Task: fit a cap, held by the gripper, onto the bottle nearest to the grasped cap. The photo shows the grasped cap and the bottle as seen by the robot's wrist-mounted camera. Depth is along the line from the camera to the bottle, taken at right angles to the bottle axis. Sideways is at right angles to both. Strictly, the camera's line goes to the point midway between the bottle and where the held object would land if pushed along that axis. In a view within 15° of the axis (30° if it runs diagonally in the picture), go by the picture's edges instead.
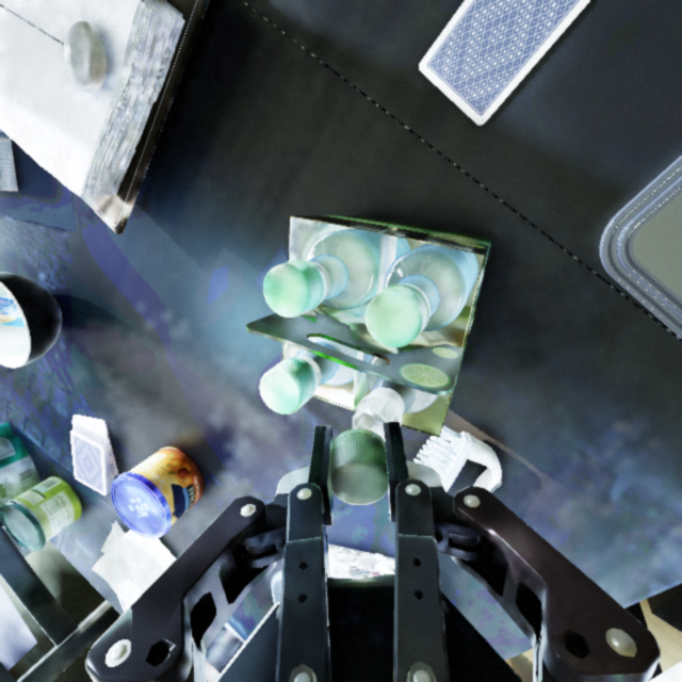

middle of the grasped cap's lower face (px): (359, 450)
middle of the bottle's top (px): (371, 428)
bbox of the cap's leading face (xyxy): [331, 428, 386, 471]
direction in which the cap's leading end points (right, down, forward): [0.03, -0.44, 0.90]
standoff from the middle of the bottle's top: 16 mm
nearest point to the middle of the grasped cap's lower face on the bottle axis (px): (360, 445)

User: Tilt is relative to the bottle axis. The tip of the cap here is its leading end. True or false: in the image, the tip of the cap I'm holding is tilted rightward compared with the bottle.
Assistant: False

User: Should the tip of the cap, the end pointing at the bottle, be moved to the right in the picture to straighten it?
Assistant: Yes

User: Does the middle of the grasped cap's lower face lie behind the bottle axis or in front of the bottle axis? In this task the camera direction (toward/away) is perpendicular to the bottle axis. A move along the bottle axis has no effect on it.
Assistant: behind

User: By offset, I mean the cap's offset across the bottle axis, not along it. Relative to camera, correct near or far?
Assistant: Near
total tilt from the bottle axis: 21.9 degrees
